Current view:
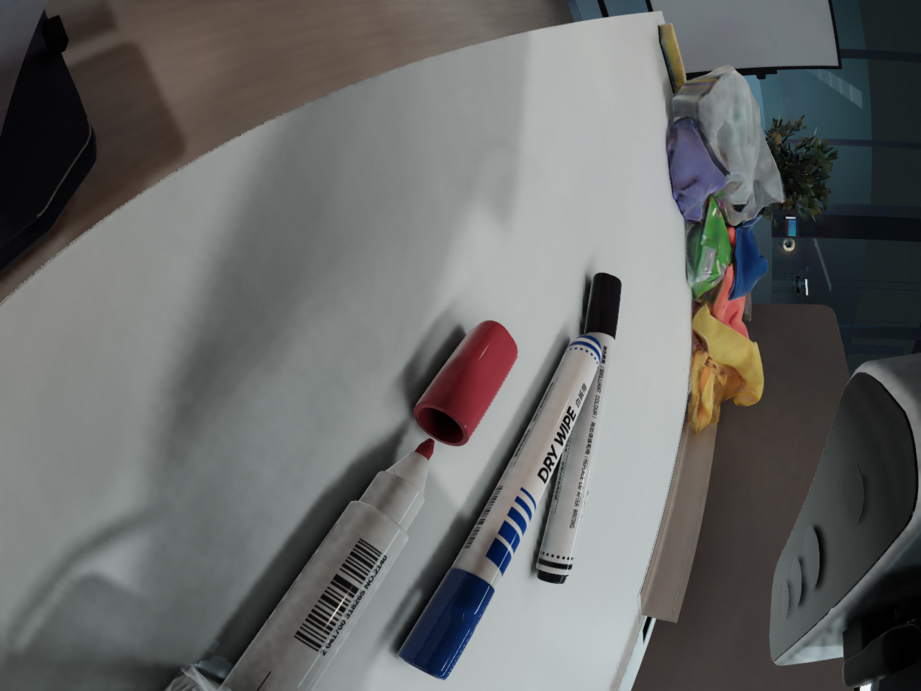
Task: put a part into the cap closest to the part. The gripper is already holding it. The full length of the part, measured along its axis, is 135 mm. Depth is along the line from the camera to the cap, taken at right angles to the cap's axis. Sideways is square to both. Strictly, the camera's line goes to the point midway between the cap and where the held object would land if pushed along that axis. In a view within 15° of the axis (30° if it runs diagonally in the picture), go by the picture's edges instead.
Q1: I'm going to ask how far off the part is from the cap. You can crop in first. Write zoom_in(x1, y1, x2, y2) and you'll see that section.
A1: zoom_in(330, 370, 500, 540)
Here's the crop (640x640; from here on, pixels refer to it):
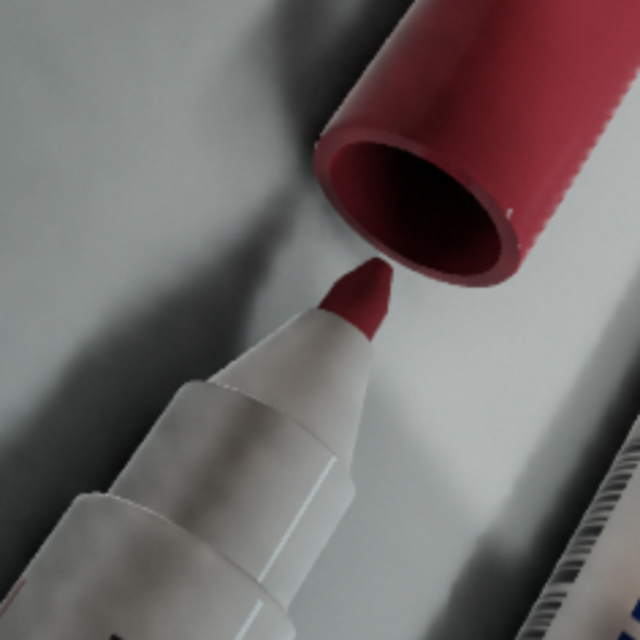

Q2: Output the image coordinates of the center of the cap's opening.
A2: (414, 210)

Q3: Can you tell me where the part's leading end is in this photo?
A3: (384, 261)

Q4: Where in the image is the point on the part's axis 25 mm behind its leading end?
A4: (171, 587)

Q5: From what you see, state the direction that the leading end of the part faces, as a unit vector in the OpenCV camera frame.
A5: [0.45, -0.64, 0.62]

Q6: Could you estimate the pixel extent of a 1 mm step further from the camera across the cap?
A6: 7.8

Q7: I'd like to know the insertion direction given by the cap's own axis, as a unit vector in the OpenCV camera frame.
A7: [0.46, -0.63, 0.63]

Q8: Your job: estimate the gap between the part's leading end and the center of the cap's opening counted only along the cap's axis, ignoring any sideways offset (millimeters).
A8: 3 mm

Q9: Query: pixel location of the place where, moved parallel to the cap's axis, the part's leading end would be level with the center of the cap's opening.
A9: (406, 228)

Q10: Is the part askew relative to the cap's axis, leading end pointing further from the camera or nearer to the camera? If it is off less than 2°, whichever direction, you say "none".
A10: none

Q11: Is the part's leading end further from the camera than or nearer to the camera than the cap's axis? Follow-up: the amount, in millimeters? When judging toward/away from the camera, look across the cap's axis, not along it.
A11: Further, 3 mm

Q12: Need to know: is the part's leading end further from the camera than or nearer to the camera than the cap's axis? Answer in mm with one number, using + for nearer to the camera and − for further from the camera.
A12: -3

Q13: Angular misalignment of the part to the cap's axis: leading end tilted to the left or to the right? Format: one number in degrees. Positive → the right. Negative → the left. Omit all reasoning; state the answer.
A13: -1

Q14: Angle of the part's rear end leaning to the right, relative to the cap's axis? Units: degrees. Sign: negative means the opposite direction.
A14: 1

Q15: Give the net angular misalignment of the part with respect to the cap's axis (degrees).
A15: 1°
